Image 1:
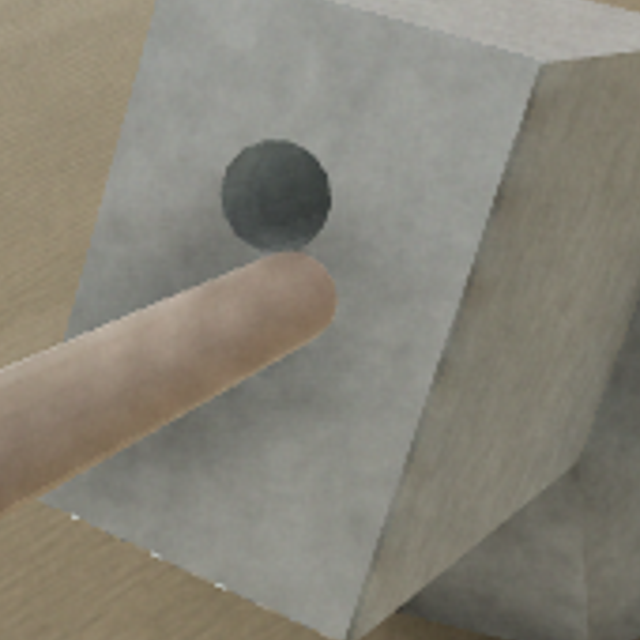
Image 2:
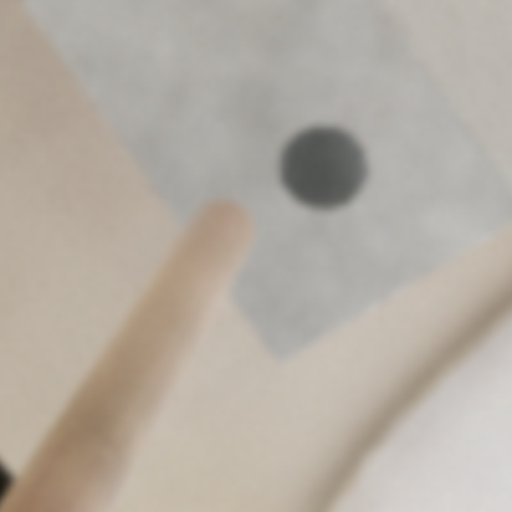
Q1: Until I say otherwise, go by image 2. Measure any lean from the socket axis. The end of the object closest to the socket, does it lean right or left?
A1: It leans right.
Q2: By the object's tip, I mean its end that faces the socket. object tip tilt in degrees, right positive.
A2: 3.0
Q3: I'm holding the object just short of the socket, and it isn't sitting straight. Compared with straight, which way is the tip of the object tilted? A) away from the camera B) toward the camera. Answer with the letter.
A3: A
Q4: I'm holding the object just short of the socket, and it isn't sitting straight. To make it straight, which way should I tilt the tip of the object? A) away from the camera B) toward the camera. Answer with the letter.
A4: B
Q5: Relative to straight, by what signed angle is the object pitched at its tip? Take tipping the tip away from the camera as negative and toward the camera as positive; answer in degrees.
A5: -3.4°
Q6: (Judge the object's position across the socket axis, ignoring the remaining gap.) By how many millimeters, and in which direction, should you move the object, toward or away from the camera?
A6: 2.9 mm toward the camera
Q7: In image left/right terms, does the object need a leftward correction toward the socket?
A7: No
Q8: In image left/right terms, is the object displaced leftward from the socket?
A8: Yes
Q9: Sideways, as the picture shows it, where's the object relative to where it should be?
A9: Too far left
